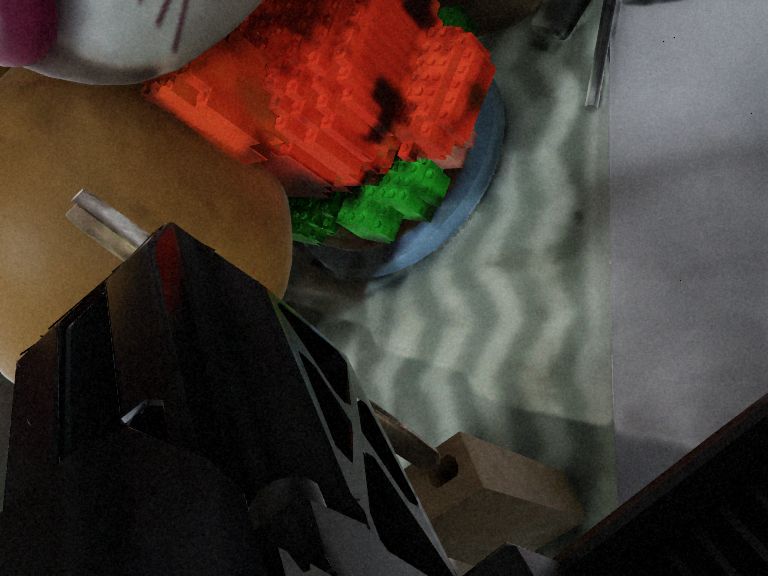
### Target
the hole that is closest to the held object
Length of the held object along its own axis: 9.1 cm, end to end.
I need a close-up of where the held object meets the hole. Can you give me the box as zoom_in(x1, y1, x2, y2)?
zoom_in(380, 400, 500, 520)
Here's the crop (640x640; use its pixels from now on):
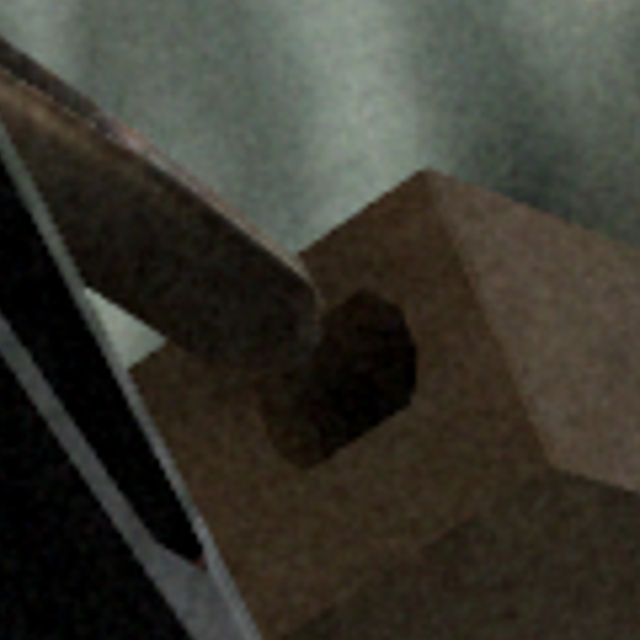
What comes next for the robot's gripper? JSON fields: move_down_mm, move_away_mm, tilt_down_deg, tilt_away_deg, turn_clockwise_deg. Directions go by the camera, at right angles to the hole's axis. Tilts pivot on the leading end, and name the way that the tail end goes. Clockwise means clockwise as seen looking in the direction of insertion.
{"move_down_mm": 0.8, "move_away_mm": -2.0, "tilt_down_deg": 13, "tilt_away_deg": -9, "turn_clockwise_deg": 0}
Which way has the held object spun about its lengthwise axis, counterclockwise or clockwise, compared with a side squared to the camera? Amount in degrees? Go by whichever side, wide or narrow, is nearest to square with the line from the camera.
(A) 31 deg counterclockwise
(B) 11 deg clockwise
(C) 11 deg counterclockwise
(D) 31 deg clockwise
D
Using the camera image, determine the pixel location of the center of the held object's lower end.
(297, 345)
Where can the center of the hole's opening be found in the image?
(336, 379)
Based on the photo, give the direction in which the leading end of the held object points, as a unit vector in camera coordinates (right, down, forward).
[0.63, 0.56, 0.54]
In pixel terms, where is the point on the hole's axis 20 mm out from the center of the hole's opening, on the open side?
(38, 288)
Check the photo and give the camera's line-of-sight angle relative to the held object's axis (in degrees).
45
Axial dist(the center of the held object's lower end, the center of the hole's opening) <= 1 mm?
Yes
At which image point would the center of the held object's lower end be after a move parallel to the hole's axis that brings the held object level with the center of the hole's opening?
(303, 347)
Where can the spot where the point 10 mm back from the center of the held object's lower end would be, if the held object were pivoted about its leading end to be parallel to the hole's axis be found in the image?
(154, 300)
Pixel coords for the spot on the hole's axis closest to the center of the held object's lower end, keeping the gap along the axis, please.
(330, 377)
